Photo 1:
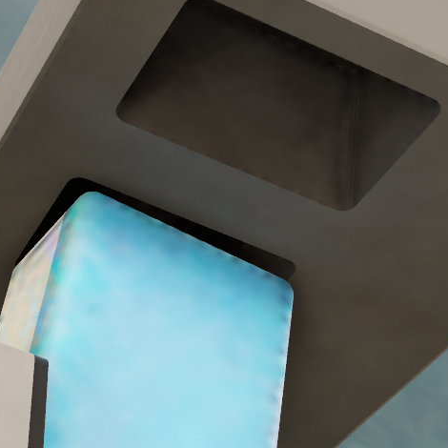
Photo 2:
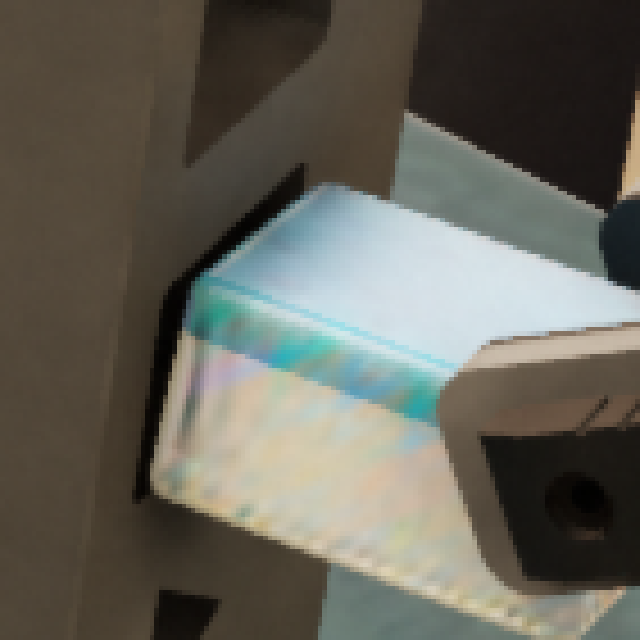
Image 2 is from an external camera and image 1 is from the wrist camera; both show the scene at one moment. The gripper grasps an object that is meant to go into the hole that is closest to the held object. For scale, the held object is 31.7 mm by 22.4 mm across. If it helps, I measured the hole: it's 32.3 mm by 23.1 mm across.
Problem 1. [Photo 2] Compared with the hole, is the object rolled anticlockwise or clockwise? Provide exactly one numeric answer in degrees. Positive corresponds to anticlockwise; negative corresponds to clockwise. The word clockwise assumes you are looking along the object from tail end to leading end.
-5.4
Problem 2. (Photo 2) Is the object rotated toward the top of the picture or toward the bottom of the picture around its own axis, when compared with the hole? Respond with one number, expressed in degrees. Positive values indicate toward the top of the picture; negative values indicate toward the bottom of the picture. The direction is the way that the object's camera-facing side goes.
+5.4
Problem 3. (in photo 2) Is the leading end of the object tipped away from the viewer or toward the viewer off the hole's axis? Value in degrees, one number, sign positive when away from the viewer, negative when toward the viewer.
-1.0
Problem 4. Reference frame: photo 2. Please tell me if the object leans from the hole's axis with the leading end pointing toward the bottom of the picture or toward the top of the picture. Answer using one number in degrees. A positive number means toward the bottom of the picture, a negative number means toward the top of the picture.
-1.3
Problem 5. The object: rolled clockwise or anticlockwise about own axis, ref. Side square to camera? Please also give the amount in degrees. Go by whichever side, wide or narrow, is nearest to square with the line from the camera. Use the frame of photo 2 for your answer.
Anticlockwise, 25.8°
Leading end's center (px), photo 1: (154, 272)
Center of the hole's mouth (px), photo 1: (153, 267)
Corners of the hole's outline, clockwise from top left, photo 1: (73, 173), (301, 265), (223, 349), (10, 269)
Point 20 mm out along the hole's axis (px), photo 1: (128, 395)
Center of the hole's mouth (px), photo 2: (220, 331)
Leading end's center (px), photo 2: (230, 331)
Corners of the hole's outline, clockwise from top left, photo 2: (163, 292), (308, 155), (275, 368), (130, 511)
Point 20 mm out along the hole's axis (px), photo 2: (419, 399)
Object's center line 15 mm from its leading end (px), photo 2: (378, 386)
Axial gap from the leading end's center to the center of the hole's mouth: 1 mm
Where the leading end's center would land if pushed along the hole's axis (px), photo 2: (222, 328)
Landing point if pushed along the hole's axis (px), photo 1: (155, 266)
